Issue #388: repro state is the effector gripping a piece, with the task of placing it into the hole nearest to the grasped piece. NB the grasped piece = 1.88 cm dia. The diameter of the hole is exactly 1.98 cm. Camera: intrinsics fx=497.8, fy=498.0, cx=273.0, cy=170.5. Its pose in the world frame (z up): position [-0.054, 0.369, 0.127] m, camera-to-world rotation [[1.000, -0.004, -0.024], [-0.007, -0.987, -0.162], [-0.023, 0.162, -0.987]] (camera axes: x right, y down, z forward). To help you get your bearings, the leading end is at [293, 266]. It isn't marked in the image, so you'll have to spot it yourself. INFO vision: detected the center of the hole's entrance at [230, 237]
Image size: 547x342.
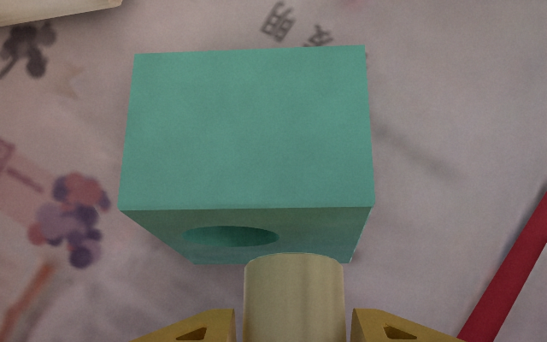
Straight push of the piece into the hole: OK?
No. Swing the piece's back end 7° to the far side, pivoting on its leading end. Shift the piece 13 mm left and 3 mm to the far side. Then guide it straight in.
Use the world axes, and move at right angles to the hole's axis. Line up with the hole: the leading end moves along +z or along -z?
-z
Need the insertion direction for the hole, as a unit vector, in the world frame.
[0.00, 0.87, -0.49]
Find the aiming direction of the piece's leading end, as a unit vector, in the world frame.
[0.00, 0.81, -0.59]
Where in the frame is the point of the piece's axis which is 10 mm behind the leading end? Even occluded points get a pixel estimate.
[294, 319]
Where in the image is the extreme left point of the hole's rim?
[181, 236]
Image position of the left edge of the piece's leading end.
[244, 265]
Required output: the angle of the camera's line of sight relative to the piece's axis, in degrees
74°
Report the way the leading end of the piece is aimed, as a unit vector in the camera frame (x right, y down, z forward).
[0.01, -0.89, 0.45]
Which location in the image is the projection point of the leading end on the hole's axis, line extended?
[229, 268]
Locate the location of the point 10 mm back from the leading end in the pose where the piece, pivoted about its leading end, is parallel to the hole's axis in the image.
[294, 320]
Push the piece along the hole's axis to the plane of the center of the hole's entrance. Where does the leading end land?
[293, 234]
